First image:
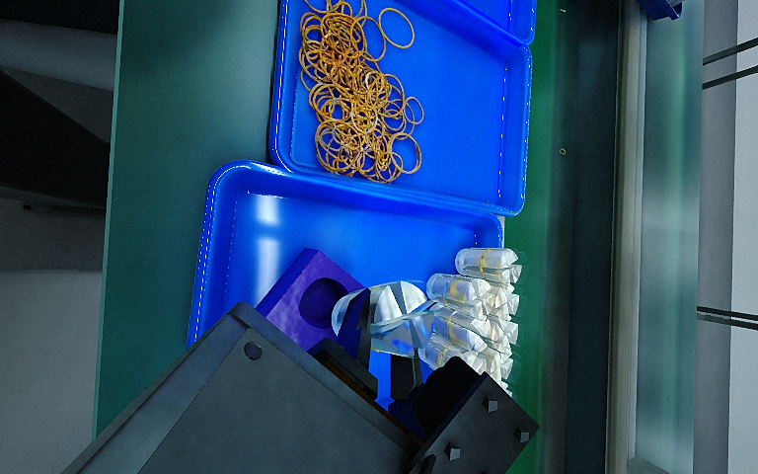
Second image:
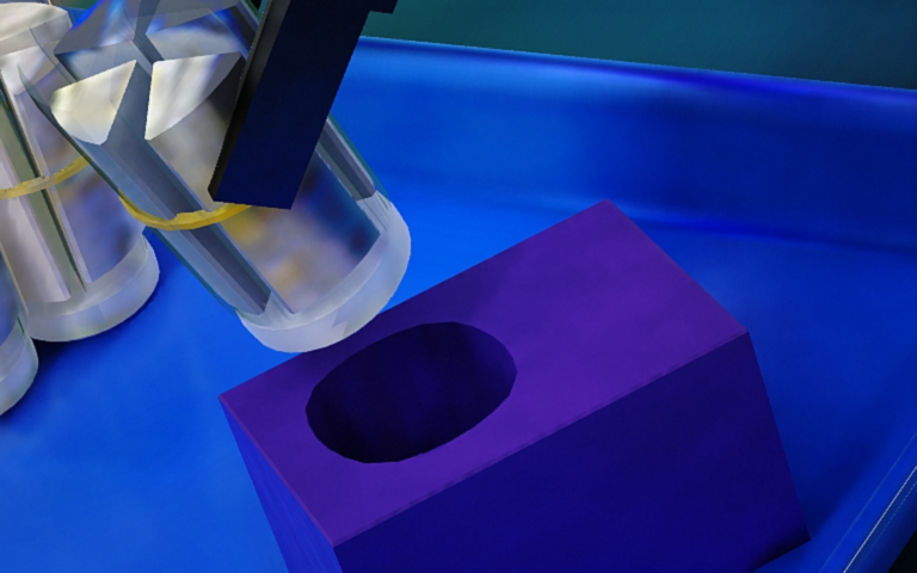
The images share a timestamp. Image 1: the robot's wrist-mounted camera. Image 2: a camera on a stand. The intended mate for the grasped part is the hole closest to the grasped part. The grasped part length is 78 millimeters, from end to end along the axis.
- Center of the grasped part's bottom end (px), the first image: (352, 318)
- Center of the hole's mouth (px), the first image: (325, 303)
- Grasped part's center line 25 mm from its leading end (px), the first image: (368, 317)
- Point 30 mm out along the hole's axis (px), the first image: (336, 312)
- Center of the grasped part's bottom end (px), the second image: (331, 280)
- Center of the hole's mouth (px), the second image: (410, 391)
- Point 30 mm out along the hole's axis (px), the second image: (365, 267)
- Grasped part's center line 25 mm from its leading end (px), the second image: (265, 199)
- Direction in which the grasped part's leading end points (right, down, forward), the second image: [0.47, 0.60, 0.65]
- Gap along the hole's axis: 18.7 mm
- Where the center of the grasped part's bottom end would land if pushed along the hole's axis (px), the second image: (359, 355)
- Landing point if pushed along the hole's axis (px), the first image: (344, 311)

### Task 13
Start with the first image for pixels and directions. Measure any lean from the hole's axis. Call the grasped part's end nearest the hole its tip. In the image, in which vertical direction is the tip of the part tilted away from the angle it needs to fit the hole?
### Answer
Down

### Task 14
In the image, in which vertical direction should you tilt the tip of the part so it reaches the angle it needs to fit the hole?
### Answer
Up

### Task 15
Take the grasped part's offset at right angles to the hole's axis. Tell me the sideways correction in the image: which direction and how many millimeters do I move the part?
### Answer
Left, 16.3 mm

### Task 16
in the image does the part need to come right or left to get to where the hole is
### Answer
left

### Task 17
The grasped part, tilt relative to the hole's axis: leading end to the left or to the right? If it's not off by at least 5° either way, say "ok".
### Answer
Left

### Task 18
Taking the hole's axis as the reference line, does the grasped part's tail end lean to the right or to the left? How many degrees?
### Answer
6.5° right

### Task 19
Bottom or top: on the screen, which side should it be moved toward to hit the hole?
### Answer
top

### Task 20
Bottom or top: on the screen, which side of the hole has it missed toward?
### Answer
bottom

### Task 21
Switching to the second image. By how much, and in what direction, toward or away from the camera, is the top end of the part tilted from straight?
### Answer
7.7° toward the camera

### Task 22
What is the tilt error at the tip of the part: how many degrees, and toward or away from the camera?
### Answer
7.7° away from the camera

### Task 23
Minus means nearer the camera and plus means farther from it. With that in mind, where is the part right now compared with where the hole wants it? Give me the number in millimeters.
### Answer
+17.5 mm

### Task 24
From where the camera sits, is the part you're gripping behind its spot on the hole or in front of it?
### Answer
Behind
